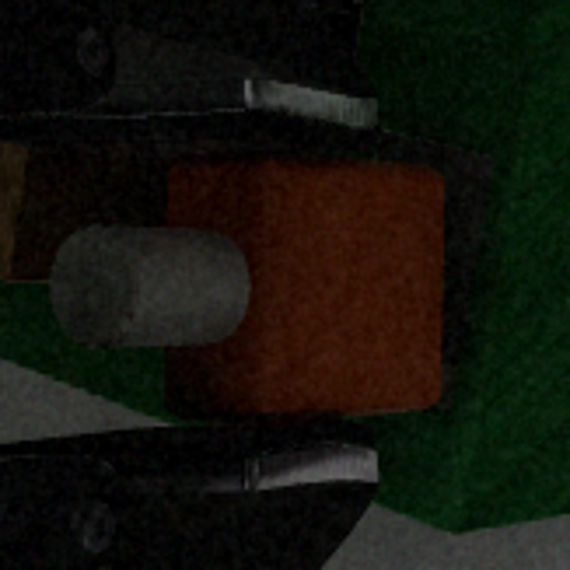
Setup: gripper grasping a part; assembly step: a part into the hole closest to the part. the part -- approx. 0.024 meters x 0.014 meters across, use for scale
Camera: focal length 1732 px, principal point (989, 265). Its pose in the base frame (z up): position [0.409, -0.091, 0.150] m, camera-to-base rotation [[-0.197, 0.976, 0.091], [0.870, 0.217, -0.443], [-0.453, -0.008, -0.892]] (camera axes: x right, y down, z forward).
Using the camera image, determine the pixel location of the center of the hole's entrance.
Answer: (409, 266)

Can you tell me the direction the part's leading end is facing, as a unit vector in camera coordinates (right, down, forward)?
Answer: [0.38, 0.01, 0.93]

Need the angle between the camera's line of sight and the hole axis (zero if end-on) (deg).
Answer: 45

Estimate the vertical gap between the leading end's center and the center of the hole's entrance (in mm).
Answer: 2.8

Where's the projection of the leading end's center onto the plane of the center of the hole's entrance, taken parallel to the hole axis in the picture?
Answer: (420, 286)

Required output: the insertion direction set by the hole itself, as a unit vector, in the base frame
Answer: [0.00, 0.00, -1.00]

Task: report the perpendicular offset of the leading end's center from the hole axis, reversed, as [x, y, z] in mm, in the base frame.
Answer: [-1.6, -2.0, 0.0]

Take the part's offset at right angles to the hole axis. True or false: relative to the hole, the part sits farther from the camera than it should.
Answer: False

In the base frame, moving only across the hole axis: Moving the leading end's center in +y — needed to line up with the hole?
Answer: no

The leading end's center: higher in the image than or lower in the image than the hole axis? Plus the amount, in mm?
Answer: 2.0 mm lower

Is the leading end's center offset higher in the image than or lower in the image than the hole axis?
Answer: lower

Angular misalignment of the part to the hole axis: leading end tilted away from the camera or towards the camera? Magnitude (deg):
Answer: 5° away

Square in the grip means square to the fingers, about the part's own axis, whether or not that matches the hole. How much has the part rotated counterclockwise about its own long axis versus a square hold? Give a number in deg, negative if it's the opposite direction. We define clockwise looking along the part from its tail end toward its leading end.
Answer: -1

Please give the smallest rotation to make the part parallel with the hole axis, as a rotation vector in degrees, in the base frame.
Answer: [5, 1, 0]

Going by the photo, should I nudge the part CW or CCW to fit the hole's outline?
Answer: Nudge it 12° CW.

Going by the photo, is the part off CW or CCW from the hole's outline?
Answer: It's off 12° CCW.

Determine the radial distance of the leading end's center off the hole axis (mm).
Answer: 2.5
